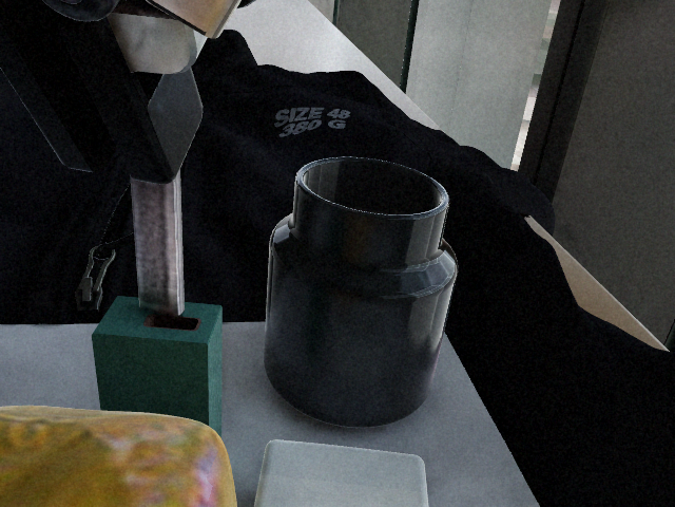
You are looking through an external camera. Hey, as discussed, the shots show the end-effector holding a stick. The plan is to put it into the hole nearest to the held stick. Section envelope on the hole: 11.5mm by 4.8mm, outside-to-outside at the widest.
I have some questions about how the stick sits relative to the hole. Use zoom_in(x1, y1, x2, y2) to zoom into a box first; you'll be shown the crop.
zoom_in(50, 150, 280, 380)
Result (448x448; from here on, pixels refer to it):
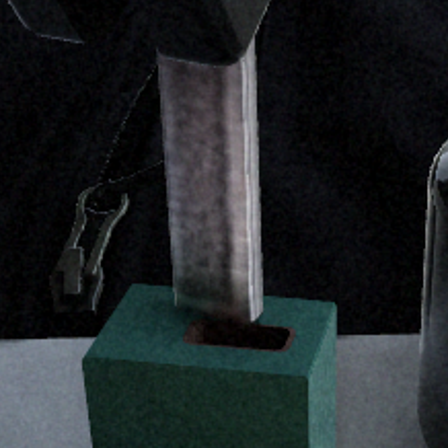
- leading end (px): (219,312)
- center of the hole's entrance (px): (239,335)
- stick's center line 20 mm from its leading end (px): (212,168)
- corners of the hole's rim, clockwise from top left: (198,319), (291,328), (282,351), (186,342)
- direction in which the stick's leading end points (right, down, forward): [-0.09, 0.88, 0.46]
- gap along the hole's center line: 0 mm
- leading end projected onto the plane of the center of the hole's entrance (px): (219,313)
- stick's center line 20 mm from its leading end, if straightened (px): (211,169)
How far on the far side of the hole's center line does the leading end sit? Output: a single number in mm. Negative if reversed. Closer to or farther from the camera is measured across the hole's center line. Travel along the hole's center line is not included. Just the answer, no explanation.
5
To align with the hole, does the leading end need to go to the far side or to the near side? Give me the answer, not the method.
near side
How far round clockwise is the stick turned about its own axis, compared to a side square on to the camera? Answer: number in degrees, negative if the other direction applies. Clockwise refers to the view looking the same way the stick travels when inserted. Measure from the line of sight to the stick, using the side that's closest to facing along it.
29
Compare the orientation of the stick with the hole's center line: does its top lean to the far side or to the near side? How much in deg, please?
1 degree to the far side
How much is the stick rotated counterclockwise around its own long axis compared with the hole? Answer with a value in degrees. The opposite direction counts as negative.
-11
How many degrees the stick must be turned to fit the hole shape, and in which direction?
11° counterclockwise
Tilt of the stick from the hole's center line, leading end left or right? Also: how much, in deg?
0 degrees
